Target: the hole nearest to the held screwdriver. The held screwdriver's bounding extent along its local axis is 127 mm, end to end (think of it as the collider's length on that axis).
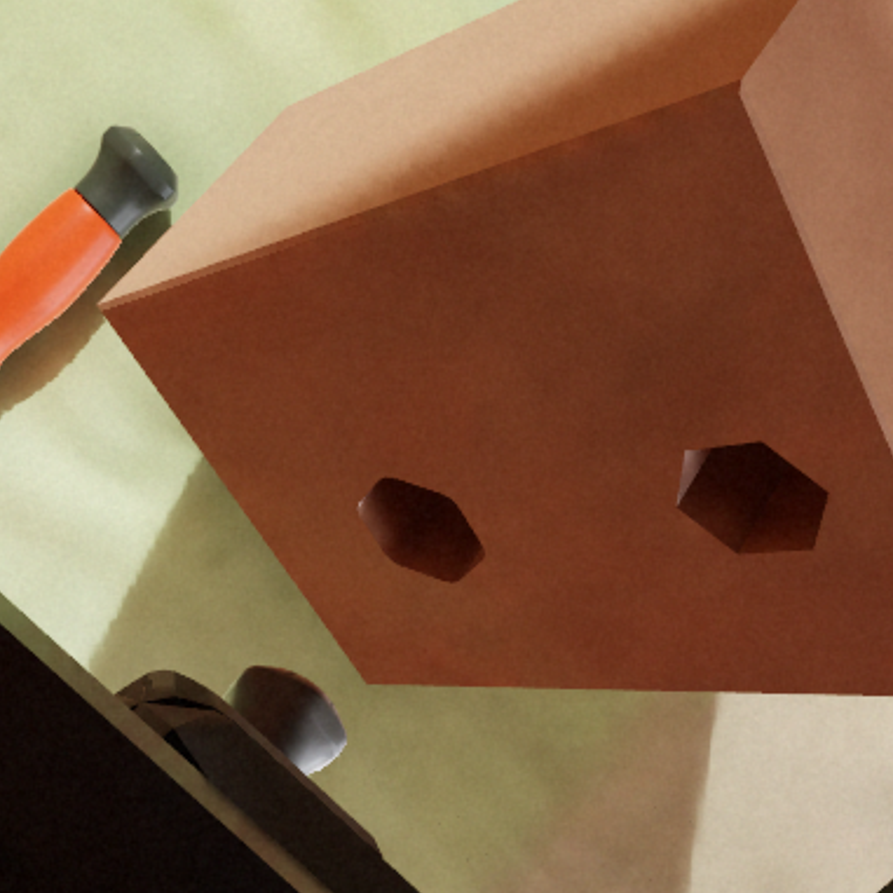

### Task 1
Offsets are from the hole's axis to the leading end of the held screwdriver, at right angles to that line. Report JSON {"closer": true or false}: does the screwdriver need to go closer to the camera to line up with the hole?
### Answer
{"closer": true}
